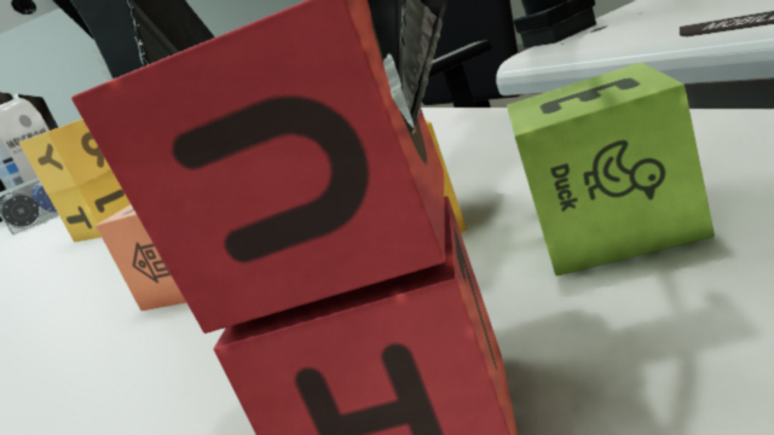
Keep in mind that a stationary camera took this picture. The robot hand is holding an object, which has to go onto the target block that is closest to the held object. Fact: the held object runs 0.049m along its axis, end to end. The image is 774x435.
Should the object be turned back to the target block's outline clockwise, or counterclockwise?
counterclockwise
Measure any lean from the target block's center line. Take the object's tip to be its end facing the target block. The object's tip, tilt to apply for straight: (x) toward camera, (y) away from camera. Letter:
x
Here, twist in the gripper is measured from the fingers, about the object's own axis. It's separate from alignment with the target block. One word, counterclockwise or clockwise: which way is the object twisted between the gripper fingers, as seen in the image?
clockwise
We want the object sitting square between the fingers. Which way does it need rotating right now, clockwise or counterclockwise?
It needs rotating counterclockwise, by 2°.
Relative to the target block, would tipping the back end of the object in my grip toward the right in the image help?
Yes
